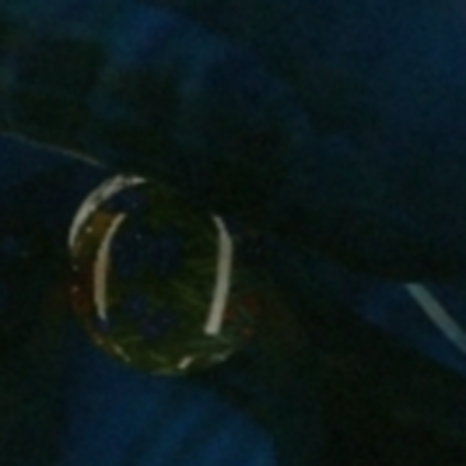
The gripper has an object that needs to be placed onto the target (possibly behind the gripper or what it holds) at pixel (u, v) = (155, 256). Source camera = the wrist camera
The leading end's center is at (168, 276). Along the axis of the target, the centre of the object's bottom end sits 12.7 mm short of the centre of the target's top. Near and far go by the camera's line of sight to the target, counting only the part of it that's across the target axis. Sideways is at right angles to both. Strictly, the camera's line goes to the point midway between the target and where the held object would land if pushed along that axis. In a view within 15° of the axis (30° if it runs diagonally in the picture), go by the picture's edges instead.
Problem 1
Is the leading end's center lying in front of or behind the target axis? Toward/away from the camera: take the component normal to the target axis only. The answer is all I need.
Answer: in front
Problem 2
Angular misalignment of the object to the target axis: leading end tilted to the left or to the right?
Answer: left
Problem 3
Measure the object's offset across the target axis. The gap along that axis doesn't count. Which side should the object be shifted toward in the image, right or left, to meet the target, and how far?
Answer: Left, 4.4 mm
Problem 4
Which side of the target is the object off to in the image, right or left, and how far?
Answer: Right, 4.4 mm
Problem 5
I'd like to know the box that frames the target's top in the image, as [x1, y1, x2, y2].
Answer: [68, 168, 245, 339]
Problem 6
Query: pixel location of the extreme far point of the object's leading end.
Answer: (132, 363)
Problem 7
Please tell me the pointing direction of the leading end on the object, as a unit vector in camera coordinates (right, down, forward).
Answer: [0.02, -0.20, 0.98]
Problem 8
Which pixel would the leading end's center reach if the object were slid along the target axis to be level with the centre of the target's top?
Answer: (175, 257)
